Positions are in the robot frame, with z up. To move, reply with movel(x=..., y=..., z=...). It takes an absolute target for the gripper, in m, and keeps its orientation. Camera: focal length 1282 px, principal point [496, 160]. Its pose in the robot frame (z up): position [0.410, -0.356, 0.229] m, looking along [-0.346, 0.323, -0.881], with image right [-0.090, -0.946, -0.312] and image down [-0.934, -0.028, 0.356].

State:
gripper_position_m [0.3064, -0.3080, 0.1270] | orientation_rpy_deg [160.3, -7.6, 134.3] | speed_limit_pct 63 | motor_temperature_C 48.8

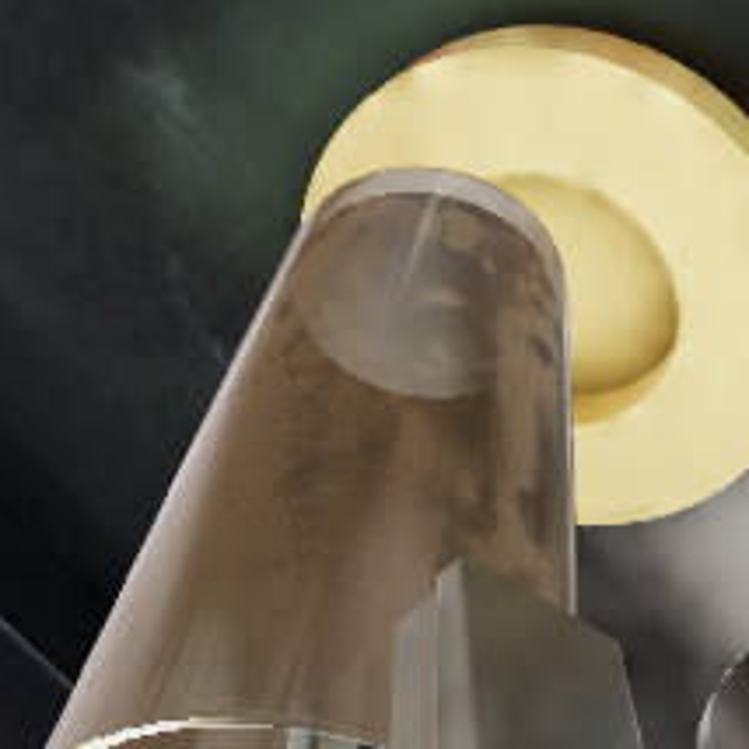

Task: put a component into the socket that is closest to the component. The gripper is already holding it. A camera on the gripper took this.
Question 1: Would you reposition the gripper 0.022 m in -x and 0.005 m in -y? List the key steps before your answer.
Now at [0.3064, -0.3080, 0.1270]
Move by [-0.0220, -0.0050, 0.0000]
x: 0.3064 - 0.0220 = 0.2844
y: -0.3080 - 0.0050 = -0.3130
z: 0.1270 + 0.0000 = 0.1270
Answer: movel(x=0.2844, y=-0.3130, z=0.1270)
